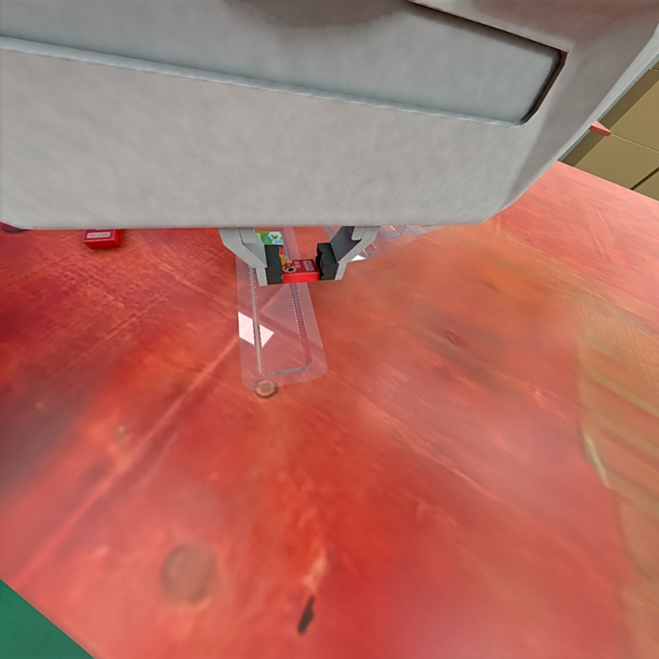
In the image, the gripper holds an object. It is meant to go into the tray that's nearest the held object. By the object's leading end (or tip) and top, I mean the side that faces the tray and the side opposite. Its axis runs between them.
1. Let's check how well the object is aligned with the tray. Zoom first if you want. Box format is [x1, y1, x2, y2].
[210, 220, 490, 500]
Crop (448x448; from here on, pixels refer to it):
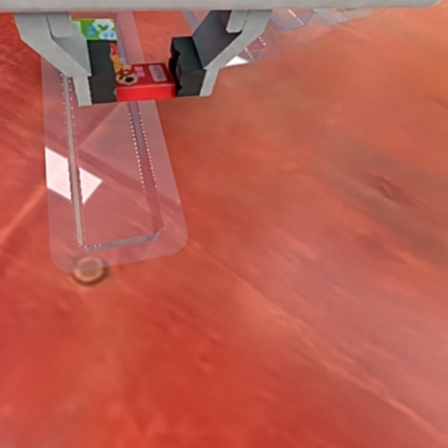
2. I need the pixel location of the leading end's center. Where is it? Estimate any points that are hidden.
(143, 88)
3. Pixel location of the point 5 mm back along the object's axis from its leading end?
(143, 78)
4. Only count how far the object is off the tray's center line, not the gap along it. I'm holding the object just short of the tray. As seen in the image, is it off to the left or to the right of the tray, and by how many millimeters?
To the right, 17.3 mm
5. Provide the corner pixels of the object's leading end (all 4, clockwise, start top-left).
(109, 78), (169, 75), (178, 99), (114, 103)
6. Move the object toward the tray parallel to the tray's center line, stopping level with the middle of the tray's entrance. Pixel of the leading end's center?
(142, 97)
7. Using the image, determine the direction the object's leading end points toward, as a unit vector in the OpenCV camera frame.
[-0.12, 0.64, 0.76]
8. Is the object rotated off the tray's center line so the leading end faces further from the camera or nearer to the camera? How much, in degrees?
10° nearer
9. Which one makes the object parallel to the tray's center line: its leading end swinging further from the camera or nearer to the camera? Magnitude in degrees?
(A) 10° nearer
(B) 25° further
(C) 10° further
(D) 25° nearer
C
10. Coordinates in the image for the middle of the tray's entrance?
(101, 102)
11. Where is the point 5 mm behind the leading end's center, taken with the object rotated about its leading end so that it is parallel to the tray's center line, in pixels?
(144, 79)
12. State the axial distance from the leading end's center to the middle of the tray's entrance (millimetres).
5.4
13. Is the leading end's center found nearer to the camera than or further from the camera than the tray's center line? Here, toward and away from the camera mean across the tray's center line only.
further
